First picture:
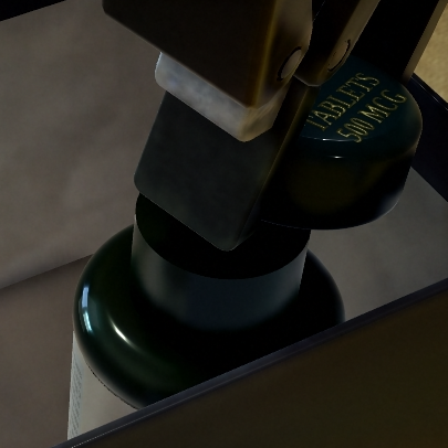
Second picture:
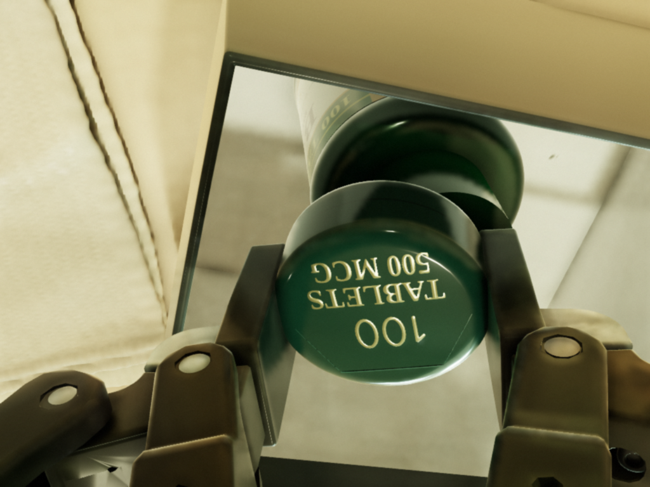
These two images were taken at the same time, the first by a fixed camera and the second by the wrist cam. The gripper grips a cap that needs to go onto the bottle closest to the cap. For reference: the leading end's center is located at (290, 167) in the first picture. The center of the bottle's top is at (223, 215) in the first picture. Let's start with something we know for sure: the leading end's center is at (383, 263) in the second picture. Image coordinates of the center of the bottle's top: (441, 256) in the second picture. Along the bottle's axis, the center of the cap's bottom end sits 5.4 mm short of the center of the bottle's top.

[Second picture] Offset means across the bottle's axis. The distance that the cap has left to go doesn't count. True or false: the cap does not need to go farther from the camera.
False
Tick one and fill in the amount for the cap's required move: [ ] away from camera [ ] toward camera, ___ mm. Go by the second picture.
Away from camera, 7.1 mm
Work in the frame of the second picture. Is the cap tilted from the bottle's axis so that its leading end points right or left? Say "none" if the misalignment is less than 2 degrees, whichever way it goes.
right
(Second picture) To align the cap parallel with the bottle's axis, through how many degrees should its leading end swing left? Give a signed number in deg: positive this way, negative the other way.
12
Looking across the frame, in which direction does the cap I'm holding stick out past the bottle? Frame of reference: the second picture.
To the left.
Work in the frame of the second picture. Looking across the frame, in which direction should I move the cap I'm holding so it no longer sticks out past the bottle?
To the right.
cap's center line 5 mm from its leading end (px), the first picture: (296, 143)
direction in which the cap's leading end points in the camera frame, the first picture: [-0.12, 0.81, 0.58]
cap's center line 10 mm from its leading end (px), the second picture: (381, 296)
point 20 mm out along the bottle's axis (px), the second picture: (466, 318)
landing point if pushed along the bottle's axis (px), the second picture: (379, 247)
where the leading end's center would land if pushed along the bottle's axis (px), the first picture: (285, 189)
